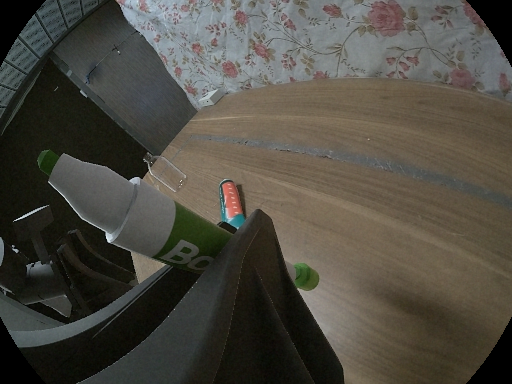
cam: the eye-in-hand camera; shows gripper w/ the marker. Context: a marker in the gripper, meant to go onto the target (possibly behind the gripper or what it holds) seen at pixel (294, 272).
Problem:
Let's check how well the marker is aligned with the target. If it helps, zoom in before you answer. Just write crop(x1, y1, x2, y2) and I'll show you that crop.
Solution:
crop(240, 240, 340, 340)
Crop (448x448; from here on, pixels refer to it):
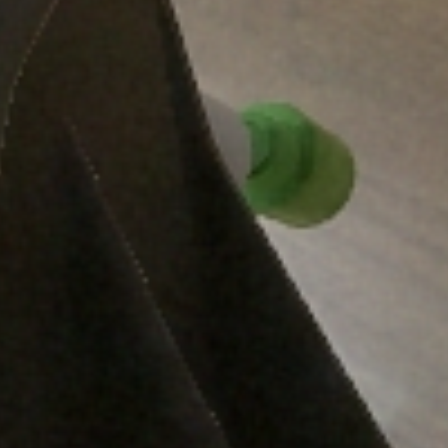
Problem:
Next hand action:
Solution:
Tilt the marker's tail end 3 deg toward the top of the picture and 3 deg away from the viewer, pivoting on its leading end. Shift the marker 4.9 mm toward the top of the picture. Then push it straight on.
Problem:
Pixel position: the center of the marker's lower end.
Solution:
[191, 159]
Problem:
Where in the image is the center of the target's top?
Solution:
[246, 146]
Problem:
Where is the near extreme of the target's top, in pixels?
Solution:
[278, 161]
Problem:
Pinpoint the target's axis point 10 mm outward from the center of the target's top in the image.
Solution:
[218, 131]
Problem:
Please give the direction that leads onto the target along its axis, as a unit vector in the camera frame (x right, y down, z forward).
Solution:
[0.53, 0.53, 0.66]
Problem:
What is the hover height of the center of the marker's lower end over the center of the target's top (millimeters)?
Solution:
10.9 mm
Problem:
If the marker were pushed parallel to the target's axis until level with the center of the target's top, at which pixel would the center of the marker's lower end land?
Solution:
[223, 173]
